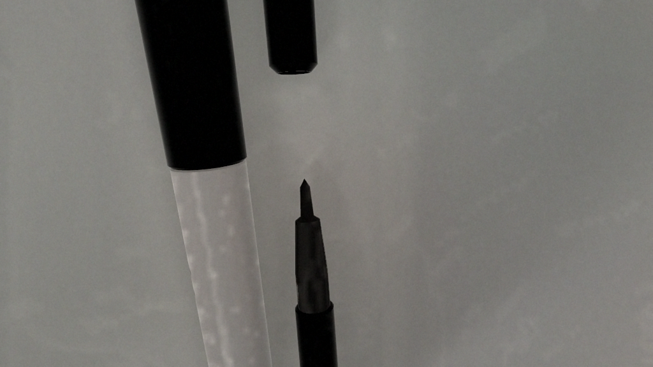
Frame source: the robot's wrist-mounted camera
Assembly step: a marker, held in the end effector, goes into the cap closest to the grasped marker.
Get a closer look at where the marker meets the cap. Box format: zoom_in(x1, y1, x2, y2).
zoom_in(200, 60, 480, 340)
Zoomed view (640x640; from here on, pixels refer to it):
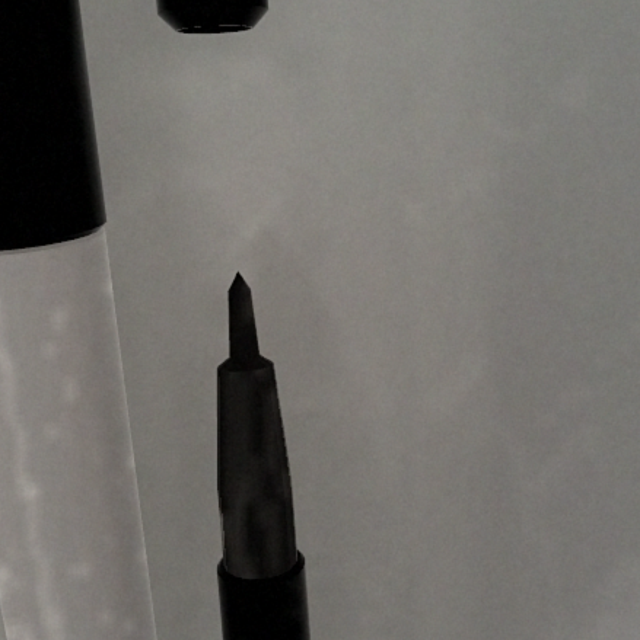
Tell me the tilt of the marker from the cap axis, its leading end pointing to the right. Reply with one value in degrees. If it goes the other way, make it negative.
0
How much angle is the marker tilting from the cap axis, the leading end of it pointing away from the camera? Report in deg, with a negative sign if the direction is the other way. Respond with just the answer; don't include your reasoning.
+10
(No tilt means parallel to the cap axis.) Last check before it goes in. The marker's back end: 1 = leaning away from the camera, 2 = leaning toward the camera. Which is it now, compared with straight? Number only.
2
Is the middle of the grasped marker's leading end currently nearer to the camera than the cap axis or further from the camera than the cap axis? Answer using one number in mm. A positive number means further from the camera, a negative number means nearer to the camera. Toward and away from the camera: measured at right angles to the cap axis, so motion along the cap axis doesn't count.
+1.8
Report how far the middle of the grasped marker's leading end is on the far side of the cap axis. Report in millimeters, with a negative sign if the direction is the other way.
+1.8
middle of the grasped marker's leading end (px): (237, 270)
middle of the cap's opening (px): (214, 29)
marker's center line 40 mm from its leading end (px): (266, 634)
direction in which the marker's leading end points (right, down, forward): [-0.07, -0.99, -0.09]
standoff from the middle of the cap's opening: 23.5 mm
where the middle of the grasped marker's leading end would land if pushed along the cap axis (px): (220, 31)
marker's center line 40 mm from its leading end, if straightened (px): (261, 594)
